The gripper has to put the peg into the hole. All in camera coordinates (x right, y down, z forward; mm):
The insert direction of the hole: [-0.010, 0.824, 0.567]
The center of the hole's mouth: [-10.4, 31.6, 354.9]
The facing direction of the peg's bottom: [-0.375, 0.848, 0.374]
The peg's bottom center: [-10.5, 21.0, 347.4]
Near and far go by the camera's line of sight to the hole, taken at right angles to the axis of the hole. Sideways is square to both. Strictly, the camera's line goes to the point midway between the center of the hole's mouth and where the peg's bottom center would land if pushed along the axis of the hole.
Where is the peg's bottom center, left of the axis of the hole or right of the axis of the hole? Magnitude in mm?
0 mm

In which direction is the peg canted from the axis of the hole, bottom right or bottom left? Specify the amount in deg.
Left, 22 deg

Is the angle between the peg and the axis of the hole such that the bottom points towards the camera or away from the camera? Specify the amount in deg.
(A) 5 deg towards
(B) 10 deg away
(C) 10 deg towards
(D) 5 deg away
C
